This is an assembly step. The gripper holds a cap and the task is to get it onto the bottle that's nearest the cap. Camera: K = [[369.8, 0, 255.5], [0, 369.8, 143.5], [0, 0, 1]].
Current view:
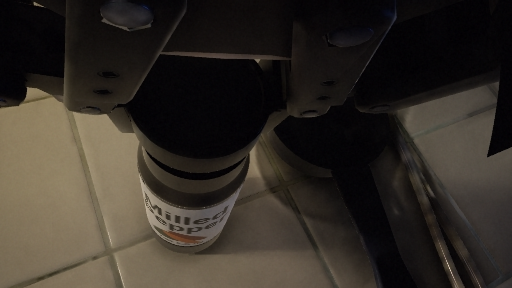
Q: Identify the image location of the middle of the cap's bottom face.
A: (199, 111)
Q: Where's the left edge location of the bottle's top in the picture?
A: (140, 121)
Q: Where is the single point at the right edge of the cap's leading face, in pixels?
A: (262, 120)
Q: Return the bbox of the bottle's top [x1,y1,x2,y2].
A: [139, 83, 253, 180]
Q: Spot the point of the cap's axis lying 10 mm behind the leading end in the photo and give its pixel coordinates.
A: (201, 96)
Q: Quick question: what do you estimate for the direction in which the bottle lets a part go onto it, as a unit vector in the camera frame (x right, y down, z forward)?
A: [-0.20, 0.47, 0.86]
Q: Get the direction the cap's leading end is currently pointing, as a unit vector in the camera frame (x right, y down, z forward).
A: [-0.20, 0.40, 0.89]
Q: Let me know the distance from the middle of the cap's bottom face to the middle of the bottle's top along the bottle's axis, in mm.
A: 7 mm
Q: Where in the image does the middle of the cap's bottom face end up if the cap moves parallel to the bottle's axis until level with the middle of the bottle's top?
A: (197, 122)
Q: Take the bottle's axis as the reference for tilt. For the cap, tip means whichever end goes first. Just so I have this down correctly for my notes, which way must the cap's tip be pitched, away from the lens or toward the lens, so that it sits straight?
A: Toward
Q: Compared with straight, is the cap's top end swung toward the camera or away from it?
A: The top end is swung toward the camera.
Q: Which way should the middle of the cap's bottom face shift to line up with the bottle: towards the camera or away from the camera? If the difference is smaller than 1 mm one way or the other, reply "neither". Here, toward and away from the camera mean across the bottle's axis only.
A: towards
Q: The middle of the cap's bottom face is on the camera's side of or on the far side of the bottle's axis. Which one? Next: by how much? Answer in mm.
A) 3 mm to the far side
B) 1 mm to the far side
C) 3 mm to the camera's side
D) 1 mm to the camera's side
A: A
